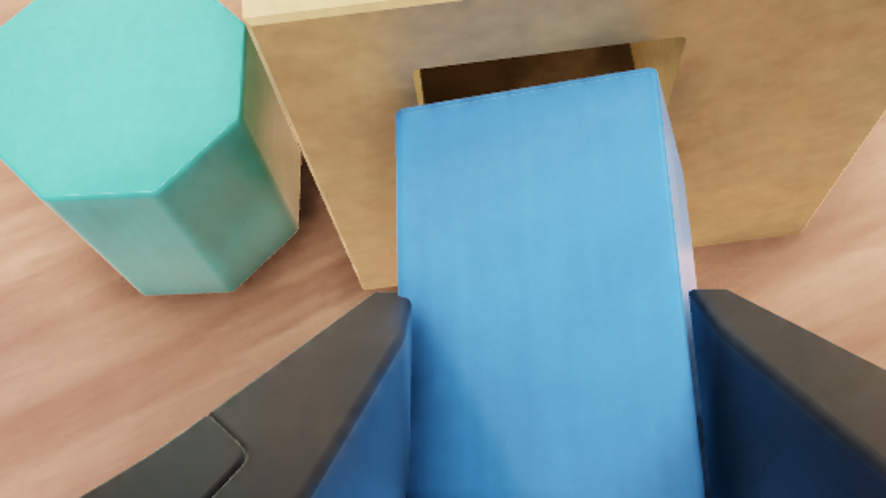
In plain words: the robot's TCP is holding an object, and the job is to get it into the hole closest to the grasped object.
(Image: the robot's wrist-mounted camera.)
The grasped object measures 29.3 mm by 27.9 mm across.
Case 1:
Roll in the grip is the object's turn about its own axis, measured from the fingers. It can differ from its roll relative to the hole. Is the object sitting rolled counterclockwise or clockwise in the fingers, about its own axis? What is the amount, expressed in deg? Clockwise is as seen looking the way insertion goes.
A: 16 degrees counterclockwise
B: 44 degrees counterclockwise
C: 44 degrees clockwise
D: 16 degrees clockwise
A
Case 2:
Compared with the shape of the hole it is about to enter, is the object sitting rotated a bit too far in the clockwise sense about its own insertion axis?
No
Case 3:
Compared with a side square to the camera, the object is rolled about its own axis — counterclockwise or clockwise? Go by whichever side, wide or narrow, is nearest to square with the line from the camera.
Counterclockwise
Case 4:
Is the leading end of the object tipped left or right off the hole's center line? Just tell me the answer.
Right
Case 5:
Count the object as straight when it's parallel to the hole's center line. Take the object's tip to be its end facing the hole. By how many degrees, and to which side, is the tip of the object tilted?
5° to the right
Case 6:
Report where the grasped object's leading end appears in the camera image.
(550, 141)
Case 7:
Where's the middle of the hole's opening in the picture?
(546, 119)
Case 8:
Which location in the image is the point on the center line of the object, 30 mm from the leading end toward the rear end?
(568, 398)
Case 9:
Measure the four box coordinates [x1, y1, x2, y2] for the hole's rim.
[411, 35, 687, 186]
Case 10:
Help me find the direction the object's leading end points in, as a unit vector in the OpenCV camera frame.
[-0.04, -0.93, 0.36]
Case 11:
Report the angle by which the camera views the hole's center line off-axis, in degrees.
63 degrees
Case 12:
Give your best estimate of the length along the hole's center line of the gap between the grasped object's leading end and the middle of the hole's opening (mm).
3 mm
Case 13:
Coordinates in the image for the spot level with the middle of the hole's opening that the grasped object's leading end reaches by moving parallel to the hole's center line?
(547, 121)
